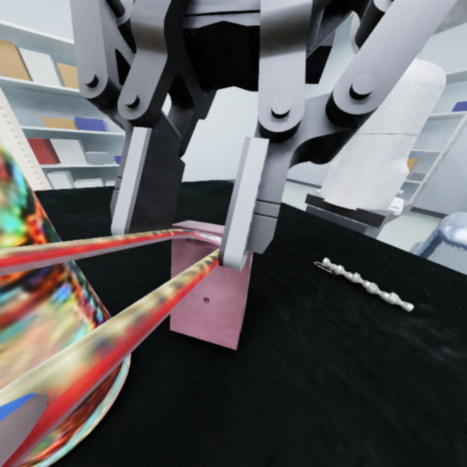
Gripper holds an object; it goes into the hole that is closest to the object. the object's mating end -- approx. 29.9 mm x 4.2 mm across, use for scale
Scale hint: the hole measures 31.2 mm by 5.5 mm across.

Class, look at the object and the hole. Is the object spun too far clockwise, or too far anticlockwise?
clockwise
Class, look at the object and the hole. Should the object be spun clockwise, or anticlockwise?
anticlockwise
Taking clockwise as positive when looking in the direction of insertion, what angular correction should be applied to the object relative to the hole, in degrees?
-4°
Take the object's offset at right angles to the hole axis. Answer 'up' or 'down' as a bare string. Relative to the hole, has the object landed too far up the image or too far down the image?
up
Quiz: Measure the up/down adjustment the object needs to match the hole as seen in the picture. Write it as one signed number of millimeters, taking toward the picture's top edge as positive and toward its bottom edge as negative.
-5 mm
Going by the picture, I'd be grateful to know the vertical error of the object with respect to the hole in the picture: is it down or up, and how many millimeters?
Up, 5 mm
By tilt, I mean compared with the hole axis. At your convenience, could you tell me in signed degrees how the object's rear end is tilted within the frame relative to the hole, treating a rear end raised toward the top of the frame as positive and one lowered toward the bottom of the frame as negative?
+6°
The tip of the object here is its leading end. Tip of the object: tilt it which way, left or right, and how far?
2° to the right
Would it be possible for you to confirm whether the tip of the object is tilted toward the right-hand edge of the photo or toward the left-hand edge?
It is tilted toward the left-hand edge.
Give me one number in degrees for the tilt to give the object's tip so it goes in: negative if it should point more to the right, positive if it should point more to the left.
-2°
